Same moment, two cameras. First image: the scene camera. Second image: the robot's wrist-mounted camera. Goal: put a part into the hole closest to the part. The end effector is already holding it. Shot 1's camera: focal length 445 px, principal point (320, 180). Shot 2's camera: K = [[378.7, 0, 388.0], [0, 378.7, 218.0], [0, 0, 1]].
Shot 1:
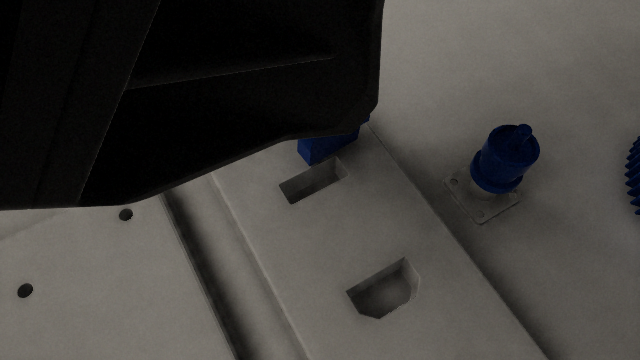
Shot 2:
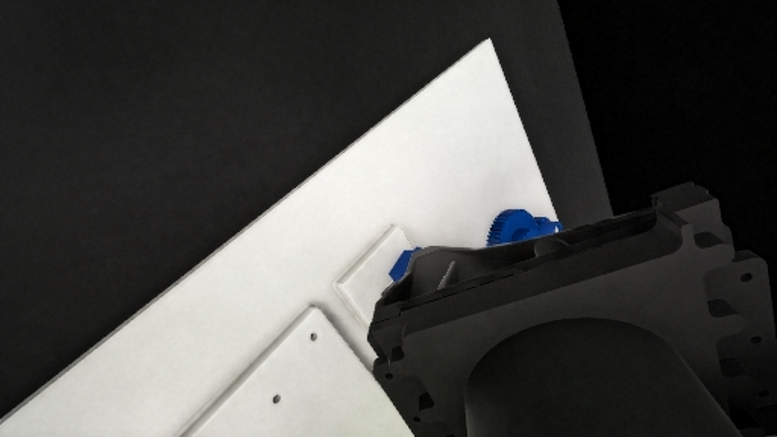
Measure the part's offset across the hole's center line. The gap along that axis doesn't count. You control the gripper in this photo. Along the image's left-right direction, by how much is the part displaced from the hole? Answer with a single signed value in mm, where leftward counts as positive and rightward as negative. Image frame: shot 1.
-4 mm

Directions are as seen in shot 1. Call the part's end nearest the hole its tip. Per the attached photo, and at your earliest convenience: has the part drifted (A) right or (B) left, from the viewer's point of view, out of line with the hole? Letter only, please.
A

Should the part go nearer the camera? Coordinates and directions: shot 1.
Yes

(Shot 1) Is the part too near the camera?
No

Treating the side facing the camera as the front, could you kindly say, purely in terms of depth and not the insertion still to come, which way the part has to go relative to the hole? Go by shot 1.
Toward the front

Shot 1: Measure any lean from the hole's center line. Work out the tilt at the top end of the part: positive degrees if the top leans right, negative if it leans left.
+4°

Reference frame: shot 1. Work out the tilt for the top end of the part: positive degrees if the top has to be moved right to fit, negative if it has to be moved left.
-4°

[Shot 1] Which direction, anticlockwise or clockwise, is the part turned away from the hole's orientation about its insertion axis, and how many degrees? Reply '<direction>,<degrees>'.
anticlockwise,6
